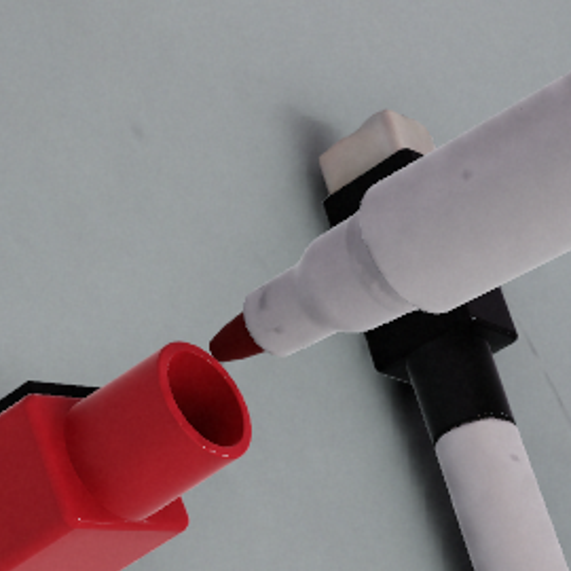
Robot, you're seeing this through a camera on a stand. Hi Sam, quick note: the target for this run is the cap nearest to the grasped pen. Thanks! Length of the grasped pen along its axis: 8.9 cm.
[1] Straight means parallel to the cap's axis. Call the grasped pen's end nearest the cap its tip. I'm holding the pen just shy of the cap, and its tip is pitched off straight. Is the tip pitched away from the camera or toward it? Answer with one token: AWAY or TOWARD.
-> AWAY

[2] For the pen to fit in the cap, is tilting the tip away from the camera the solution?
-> No

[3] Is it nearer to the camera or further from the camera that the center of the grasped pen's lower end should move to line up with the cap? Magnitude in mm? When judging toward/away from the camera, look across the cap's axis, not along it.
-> 0.3 mm further

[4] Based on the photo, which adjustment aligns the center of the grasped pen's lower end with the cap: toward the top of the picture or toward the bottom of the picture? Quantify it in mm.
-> 2.2 mm down

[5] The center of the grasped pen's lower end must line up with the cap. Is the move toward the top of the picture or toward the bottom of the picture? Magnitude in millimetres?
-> 2.2 mm down

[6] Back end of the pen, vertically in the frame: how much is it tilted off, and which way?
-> 4°, down

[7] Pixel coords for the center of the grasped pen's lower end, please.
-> (216, 351)

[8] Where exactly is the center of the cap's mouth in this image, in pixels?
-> (206, 398)

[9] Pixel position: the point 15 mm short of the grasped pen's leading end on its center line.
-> (374, 267)

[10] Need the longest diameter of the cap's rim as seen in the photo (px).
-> 108

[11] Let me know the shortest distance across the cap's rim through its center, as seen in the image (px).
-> 55

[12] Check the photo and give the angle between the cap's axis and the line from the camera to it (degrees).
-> 58

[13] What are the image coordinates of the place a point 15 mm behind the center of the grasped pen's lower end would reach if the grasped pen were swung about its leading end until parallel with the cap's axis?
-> (377, 243)

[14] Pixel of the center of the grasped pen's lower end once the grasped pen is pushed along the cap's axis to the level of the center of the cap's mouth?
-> (185, 372)
